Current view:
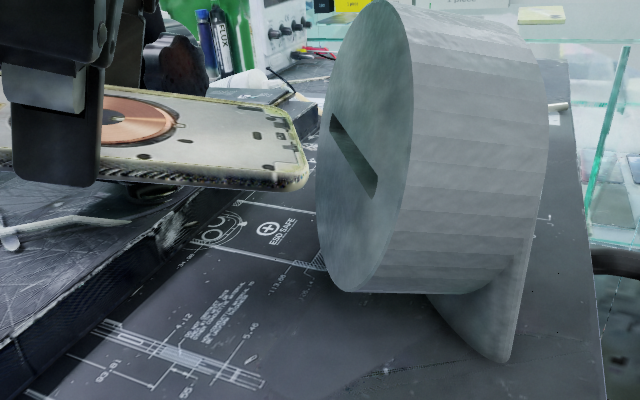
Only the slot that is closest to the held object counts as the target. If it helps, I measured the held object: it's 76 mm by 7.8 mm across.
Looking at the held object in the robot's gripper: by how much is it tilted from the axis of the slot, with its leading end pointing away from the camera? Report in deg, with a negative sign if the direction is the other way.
0

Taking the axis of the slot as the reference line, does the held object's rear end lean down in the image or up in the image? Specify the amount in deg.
0°

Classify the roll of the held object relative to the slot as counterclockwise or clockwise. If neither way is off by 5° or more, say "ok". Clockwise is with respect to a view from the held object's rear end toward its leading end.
ok

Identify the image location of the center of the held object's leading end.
(298, 144)

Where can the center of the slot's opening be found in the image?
(349, 149)

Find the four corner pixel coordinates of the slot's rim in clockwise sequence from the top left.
(332, 111), (379, 177), (372, 202), (328, 130)

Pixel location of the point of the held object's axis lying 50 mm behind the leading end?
(171, 131)

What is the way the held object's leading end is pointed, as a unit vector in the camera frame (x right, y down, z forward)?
[0.97, 0.07, 0.25]

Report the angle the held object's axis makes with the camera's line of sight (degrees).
79°

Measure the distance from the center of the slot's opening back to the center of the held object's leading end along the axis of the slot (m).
0.022 m
